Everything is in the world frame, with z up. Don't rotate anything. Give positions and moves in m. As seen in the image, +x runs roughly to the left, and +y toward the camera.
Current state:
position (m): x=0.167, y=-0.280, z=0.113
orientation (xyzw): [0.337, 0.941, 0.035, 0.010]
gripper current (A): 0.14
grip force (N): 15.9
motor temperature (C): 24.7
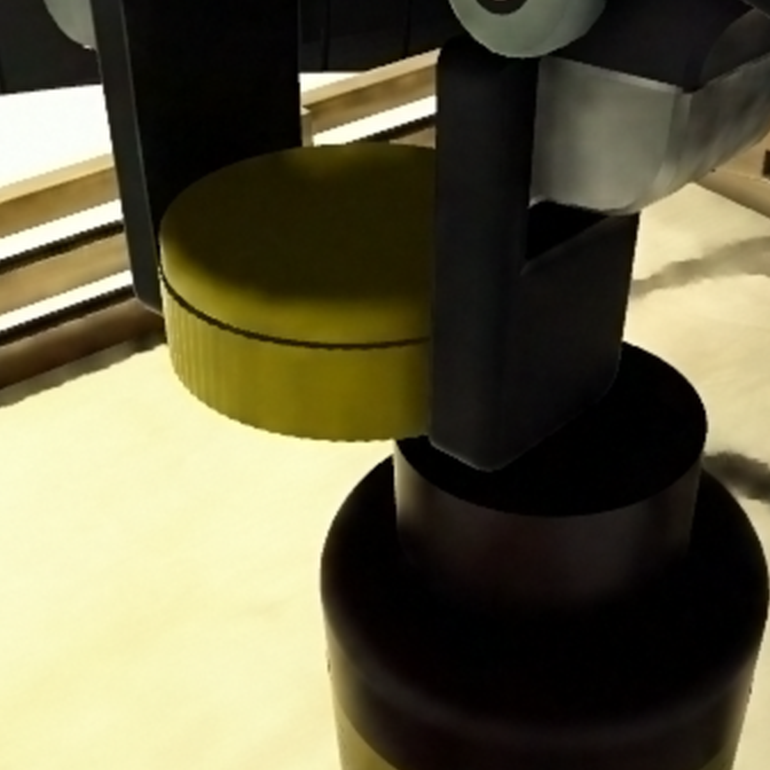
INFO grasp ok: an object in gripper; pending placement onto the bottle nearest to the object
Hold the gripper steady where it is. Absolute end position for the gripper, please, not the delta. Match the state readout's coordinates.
x=0.167, y=-0.280, z=0.113
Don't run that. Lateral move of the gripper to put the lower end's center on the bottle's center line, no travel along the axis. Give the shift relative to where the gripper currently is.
x=-0.020, y=0.008, z=0.000
